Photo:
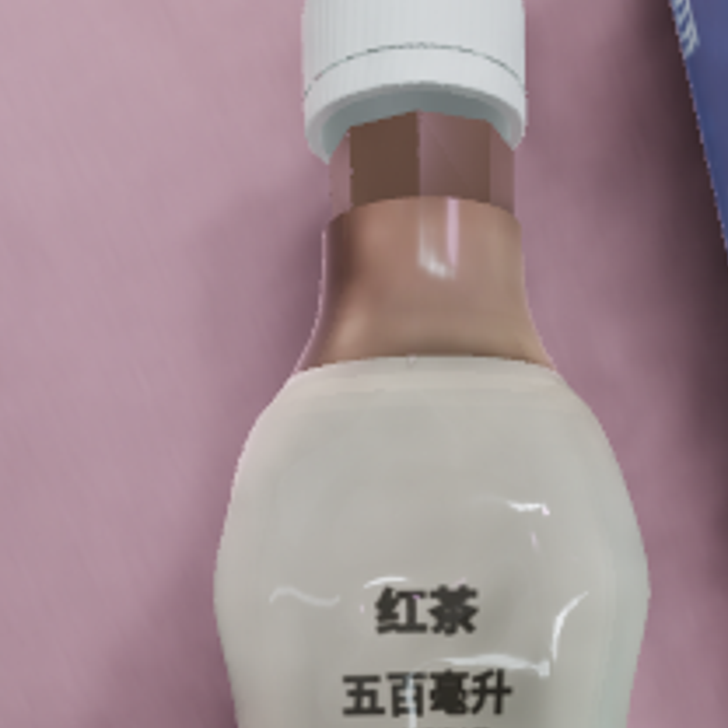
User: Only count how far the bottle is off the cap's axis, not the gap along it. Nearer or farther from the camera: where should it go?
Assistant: farther
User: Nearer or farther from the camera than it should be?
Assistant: nearer
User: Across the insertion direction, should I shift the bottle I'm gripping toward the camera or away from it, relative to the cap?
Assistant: I should shift it away from the camera.
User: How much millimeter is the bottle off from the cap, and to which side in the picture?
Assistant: 1 mm to the right
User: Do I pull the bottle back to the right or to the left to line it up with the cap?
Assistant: left
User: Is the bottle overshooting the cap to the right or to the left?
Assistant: right
